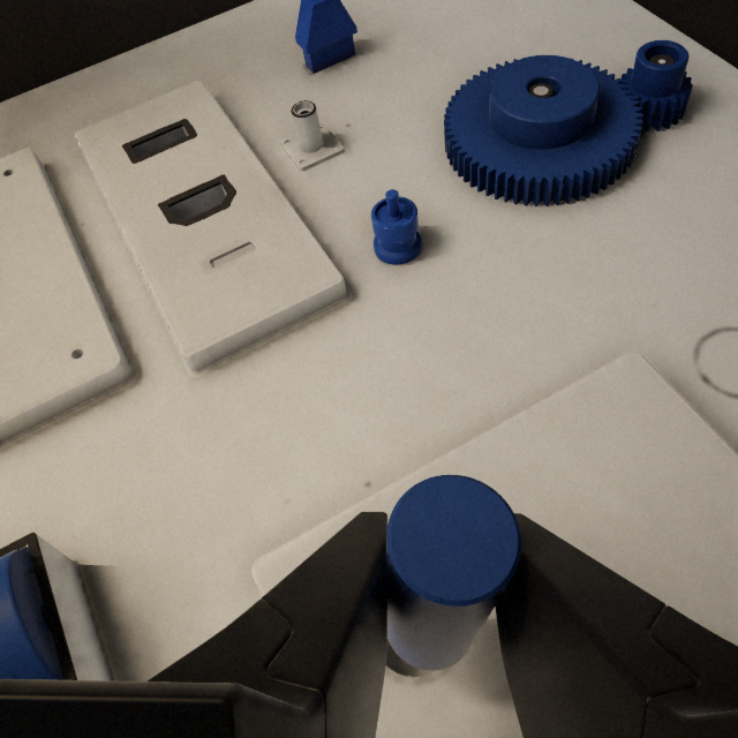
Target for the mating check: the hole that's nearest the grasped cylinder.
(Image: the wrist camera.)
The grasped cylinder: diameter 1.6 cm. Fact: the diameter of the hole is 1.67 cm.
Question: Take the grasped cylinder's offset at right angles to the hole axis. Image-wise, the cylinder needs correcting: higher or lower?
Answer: Higher
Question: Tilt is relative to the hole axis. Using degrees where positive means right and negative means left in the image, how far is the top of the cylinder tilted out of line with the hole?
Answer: 6°
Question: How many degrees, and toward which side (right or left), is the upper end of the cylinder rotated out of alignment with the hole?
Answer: 6° to the right
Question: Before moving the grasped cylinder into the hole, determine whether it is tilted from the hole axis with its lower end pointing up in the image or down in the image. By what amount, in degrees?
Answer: 3° up
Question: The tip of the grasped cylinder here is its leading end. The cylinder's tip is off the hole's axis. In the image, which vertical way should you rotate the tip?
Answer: Down
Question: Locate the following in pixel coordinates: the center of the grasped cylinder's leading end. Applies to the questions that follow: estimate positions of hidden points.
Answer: (429,622)
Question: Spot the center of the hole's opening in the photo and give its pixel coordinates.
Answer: (414,631)
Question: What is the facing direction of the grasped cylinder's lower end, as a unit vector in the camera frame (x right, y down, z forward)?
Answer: [0.01, 0.51, 0.86]
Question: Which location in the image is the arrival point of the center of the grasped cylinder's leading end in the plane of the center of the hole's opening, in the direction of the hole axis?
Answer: (434,647)
